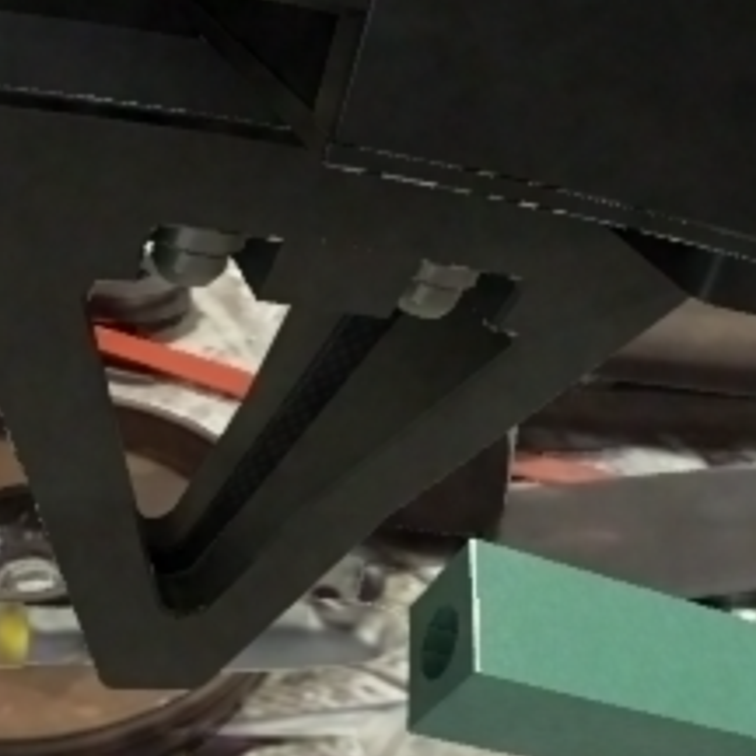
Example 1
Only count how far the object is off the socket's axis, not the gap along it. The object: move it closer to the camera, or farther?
Closer

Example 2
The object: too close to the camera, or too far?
Too far

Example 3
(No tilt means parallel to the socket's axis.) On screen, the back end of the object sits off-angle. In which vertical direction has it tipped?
Down

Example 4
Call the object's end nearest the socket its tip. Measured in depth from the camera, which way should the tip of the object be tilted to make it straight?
Toward the camera

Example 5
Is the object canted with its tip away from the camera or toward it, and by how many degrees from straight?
Tip away from the camera, 6°
